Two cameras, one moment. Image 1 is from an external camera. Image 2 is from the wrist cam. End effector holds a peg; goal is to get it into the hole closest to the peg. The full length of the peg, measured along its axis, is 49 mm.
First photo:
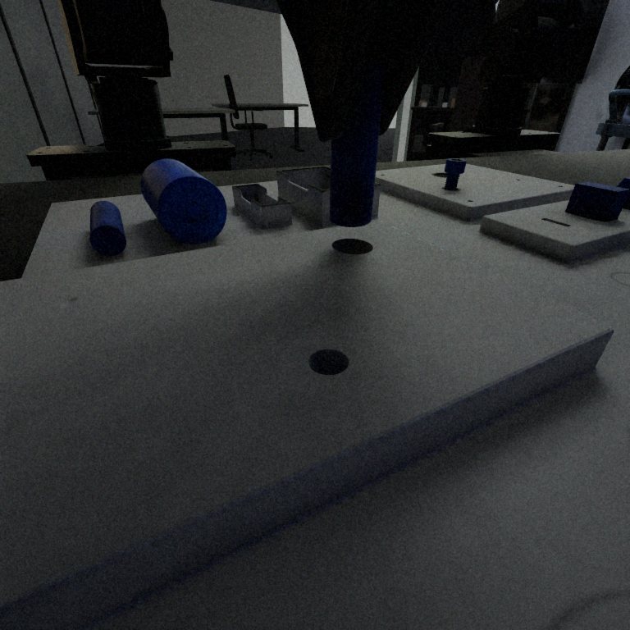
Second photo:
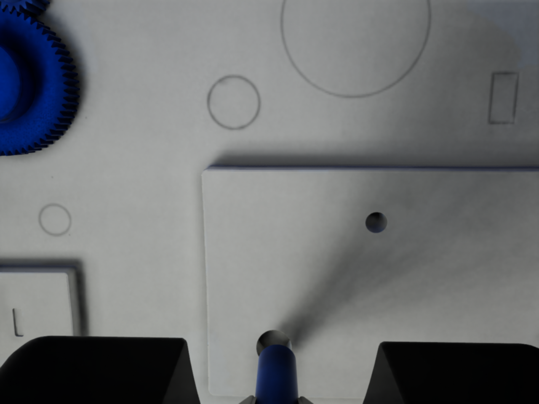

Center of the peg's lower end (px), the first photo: (350, 220)
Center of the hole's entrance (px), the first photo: (352, 245)
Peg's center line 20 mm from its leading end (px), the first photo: (353, 164)
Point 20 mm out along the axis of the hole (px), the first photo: (356, 194)
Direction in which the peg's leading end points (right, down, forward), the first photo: [0.00, 0.84, 0.54]
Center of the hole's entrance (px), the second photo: (273, 347)
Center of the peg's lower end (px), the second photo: (277, 360)
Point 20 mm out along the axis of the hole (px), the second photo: (272, 373)
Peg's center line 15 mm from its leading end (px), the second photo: (276, 381)
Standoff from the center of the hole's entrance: 10.2 mm
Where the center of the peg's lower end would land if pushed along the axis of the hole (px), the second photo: (277, 348)
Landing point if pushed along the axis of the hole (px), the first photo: (348, 246)
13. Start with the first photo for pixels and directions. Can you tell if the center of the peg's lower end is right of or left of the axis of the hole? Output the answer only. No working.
Left
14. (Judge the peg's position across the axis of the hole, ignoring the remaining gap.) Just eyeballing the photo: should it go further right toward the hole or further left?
It should go further right.
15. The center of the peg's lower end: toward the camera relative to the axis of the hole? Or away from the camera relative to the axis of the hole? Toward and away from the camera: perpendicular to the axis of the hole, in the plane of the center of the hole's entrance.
Toward
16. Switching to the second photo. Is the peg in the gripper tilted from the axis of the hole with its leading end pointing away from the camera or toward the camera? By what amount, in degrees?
0 deg
